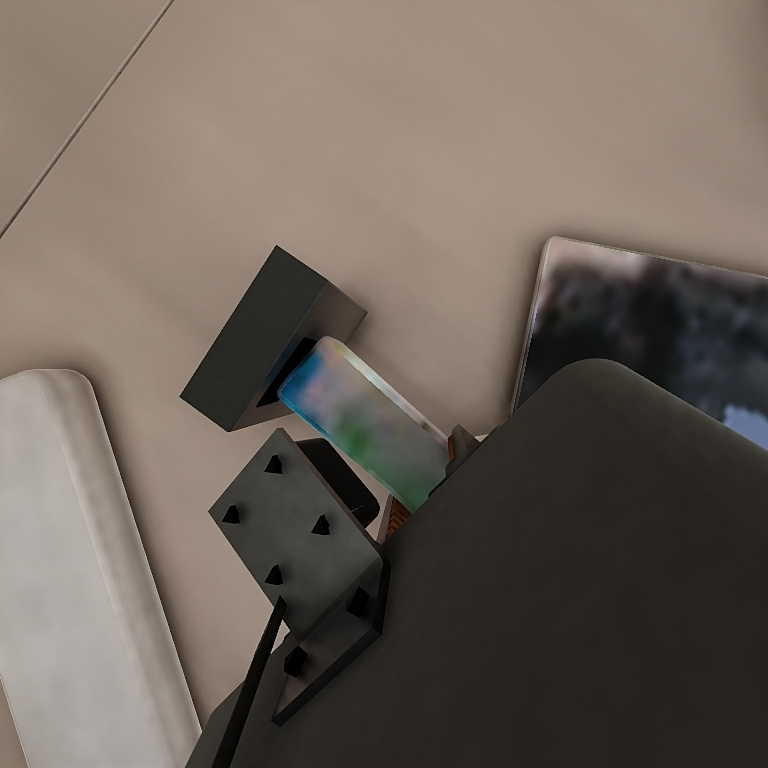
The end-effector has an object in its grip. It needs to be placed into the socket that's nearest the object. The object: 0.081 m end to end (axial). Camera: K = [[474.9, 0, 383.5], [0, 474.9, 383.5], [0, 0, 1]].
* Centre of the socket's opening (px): (288, 372)
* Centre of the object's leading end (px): (305, 363)
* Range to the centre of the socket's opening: 18.7 cm
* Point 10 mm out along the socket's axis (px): (309, 387)
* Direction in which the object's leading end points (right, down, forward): [-0.76, -0.65, 0.08]
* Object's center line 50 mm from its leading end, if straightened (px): (409, 436)
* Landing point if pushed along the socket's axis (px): (301, 359)

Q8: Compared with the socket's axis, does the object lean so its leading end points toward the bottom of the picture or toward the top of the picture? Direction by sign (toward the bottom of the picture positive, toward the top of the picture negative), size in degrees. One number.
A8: -6

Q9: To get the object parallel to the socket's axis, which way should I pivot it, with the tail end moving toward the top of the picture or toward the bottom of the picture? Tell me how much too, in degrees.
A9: Up, 6 deg

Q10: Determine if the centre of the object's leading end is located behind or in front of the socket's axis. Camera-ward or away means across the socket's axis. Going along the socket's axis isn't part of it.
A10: Behind

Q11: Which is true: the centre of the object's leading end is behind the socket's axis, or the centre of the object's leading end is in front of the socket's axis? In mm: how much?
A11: Behind, 4 mm
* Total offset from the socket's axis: 8 mm
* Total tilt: 6 deg
